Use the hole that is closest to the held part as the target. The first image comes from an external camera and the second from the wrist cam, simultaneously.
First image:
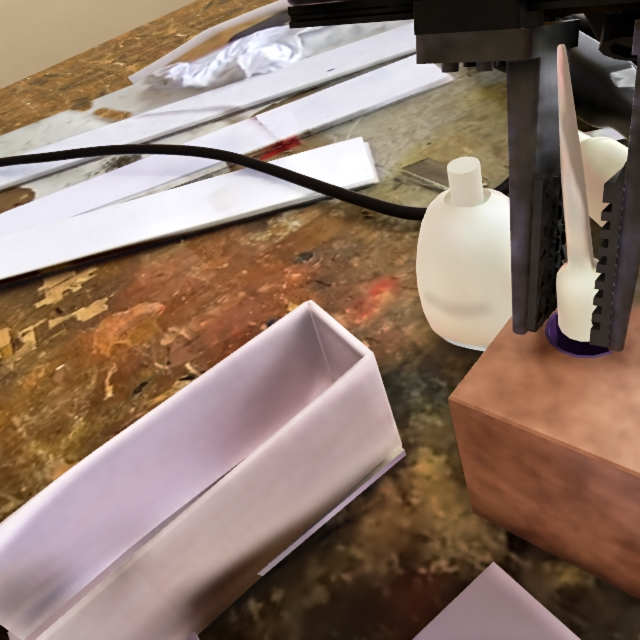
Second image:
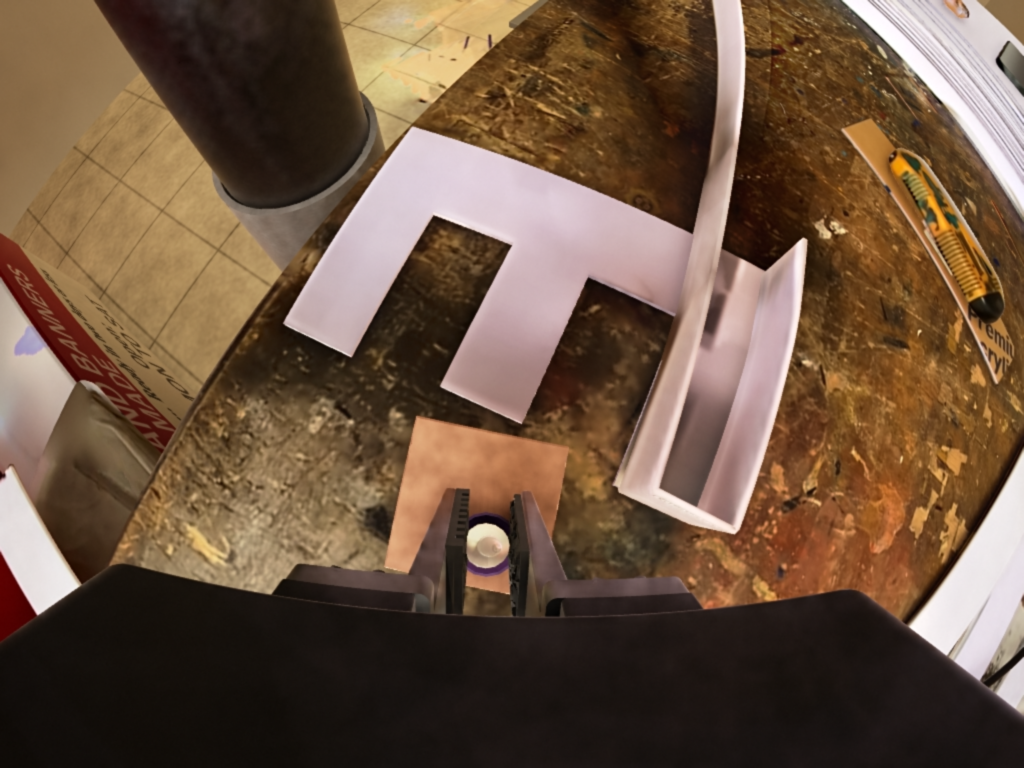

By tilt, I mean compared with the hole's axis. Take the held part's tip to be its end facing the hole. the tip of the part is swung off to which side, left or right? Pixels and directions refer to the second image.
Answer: left
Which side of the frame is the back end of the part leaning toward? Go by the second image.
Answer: Right
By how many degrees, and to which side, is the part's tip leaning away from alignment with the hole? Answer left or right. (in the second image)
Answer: 2 degrees, left
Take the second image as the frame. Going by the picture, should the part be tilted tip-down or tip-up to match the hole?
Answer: tip-up
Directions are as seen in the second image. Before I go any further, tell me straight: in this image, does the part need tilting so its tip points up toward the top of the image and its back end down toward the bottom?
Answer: Yes
